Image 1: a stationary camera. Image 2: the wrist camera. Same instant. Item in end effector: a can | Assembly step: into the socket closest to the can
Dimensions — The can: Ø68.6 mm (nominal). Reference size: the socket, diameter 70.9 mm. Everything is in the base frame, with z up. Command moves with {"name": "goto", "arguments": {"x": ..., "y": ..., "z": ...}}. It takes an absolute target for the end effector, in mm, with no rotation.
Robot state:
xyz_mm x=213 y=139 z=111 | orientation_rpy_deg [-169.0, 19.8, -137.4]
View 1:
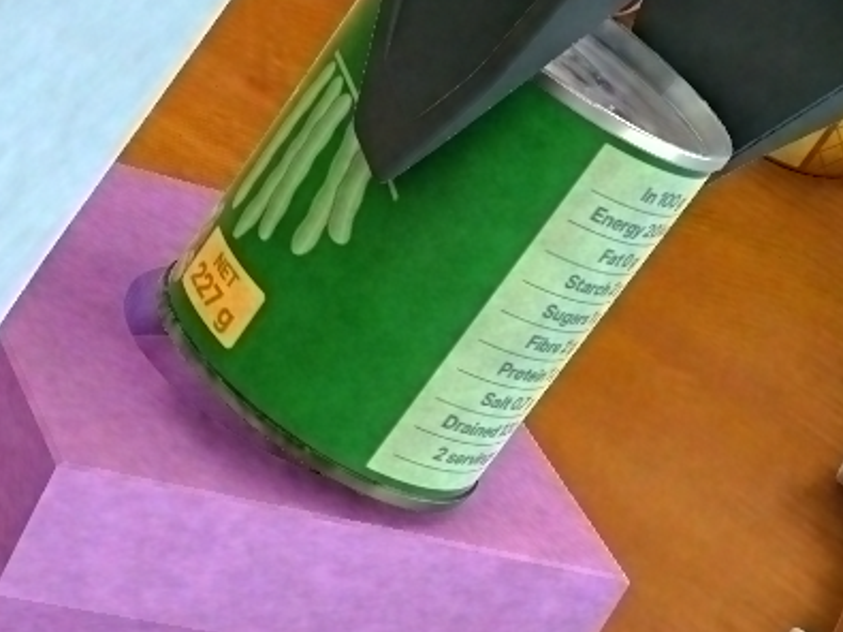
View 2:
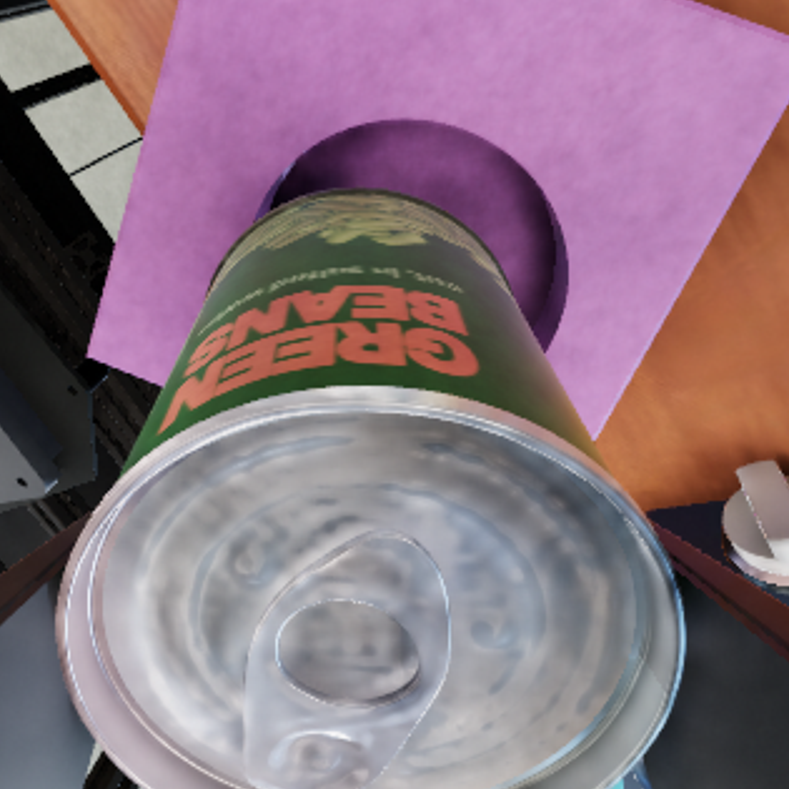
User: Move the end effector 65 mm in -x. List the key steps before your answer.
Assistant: Now at x=213 y=139 z=111
Move by x=-65 y=0 z=0
x: 213 - 65 = 148
y: 139 + 0 = 139
z: 111 + 0 = 111
Answer: {"name": "goto", "arguments": {"x": 148, "y": 139, "z": 111}}
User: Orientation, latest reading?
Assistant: [-169.0, 19.8, -137.4]
